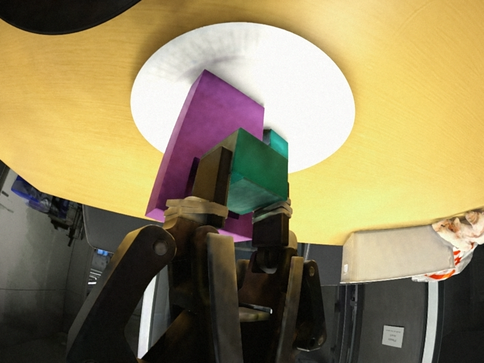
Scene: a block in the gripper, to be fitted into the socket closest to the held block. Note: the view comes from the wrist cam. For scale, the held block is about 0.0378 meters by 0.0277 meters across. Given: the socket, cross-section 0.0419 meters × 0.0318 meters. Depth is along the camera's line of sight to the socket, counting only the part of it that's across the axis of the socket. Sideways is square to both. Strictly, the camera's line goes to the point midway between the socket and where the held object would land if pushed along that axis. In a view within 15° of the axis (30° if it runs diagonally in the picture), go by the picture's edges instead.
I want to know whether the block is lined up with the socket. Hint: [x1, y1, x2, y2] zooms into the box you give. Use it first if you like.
[180, 140, 310, 270]
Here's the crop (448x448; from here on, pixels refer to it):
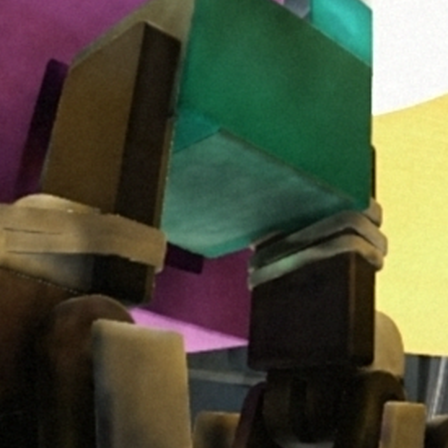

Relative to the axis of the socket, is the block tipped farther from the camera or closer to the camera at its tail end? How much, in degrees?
Farther, 3 degrees

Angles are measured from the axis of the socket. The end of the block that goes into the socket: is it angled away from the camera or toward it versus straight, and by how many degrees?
Toward the camera, 3°

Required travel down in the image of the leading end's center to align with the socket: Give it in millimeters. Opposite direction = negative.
0.2

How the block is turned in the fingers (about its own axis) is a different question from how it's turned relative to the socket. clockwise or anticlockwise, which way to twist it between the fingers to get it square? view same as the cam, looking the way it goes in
anticlockwise

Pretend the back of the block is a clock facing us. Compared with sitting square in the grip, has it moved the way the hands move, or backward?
It has moved the way the hands move, 3°.
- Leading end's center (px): [141, 161]
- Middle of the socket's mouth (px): [125, 170]
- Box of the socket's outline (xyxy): [7, 55, 220, 280]
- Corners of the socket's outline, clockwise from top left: [47, 55], [220, 137], [201, 280], [7, 211]
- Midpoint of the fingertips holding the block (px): [230, 103]
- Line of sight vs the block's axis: 40 degrees
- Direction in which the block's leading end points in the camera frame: [-0.64, 0.30, 0.71]
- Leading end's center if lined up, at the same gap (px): [143, 161]
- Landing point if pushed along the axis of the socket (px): [123, 170]
